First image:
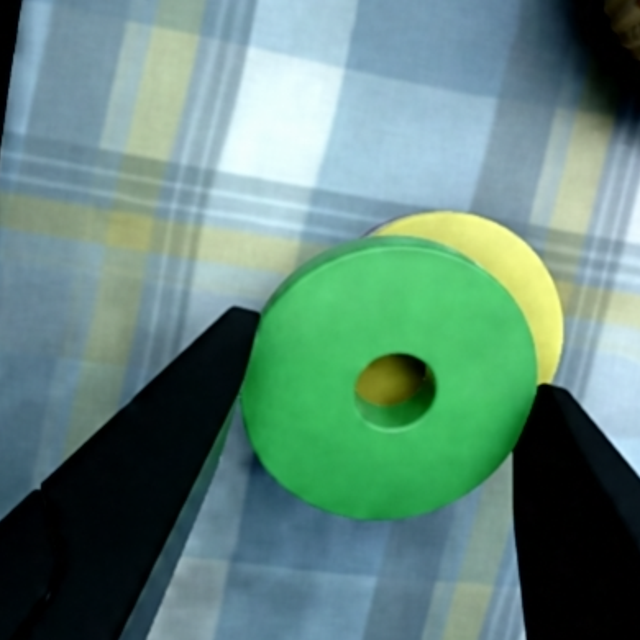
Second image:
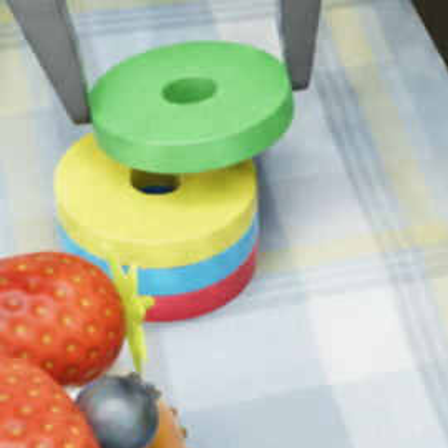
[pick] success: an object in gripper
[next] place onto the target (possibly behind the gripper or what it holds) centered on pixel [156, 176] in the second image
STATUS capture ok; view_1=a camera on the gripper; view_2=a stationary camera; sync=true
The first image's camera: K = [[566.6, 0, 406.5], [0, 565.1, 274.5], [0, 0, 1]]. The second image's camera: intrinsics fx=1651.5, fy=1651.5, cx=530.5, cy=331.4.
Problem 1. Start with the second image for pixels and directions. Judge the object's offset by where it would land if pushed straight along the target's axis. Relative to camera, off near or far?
Far

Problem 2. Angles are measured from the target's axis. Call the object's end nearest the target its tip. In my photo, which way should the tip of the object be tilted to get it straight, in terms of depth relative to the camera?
Away from the camera

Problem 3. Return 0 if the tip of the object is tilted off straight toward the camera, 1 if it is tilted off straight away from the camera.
0

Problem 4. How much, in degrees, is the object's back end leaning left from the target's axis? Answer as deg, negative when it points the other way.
6.9

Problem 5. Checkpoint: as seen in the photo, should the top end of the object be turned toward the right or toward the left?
right
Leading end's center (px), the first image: (388, 370)
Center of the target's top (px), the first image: (444, 336)
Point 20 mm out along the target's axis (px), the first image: (468, 364)
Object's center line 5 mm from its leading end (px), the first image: (393, 383)
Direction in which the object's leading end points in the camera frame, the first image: [-0.17, -0.25, 0.95]
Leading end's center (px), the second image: (195, 120)
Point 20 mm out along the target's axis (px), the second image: (152, 103)
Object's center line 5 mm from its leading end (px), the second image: (191, 100)
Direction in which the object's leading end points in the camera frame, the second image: [0.03, 0.78, 0.63]
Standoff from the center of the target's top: 10 mm
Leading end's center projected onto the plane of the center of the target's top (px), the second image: (196, 155)
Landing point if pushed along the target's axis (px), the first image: (384, 355)

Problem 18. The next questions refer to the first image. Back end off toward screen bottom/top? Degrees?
Toward screen bottom, 9.0°

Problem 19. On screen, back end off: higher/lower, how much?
Lower, 9.0°
